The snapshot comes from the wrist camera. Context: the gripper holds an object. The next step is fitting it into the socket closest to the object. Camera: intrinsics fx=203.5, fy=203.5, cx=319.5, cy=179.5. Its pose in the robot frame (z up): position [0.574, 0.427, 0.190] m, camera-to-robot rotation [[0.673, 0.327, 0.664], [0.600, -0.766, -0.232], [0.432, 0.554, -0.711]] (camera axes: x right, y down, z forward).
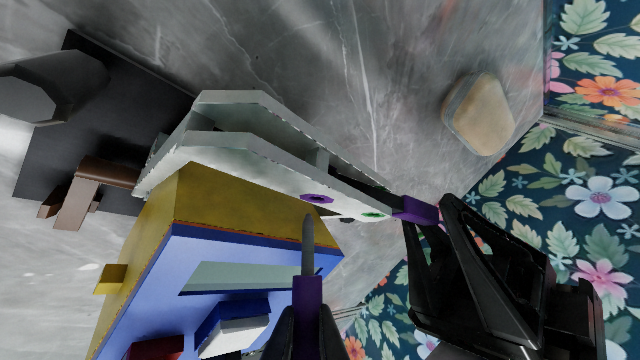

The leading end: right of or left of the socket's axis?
left

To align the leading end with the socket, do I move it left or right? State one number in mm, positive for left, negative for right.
-3.1
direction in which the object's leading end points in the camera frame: [-0.01, -0.93, 0.37]
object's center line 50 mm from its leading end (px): (306, 333)
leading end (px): (308, 213)

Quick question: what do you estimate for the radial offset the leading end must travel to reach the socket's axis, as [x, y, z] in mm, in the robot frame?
[0.0, 3.3, 3.2]

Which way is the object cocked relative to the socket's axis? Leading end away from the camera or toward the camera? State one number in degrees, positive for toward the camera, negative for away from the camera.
-2

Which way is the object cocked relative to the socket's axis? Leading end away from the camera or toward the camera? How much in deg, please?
away, 2 degrees

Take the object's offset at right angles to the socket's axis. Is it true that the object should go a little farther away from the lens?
No

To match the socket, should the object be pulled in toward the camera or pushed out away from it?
Pulled in
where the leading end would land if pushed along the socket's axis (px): (310, 199)
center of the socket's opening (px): (316, 199)

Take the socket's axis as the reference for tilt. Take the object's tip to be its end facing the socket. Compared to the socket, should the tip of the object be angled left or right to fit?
Right.

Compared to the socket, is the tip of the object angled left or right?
Left.
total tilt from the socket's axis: 7 degrees
